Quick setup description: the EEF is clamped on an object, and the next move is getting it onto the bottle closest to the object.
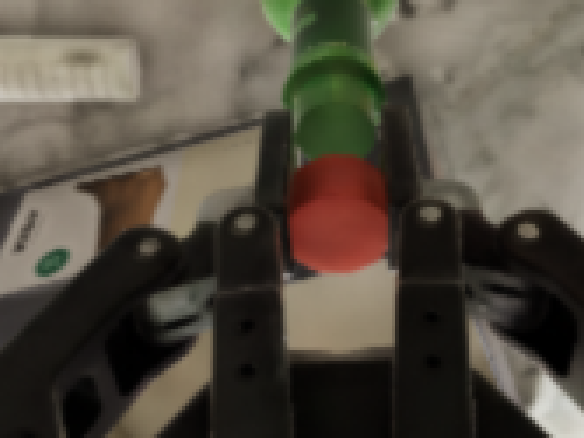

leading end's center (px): (338, 194)
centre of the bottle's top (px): (335, 136)
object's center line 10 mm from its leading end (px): (339, 222)
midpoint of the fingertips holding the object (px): (336, 135)
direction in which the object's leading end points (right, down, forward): [-0.03, -0.55, 0.83]
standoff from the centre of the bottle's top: 21.8 mm
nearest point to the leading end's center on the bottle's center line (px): (336, 192)
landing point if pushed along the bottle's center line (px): (336, 138)

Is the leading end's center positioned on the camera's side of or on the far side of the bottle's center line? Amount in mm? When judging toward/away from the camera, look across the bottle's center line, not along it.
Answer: far side, 0.6 mm

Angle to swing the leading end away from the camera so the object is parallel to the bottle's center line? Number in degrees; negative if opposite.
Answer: -3

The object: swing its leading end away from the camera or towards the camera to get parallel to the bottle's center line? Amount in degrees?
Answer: towards, 3 degrees

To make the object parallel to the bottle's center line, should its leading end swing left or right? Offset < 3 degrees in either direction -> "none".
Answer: none
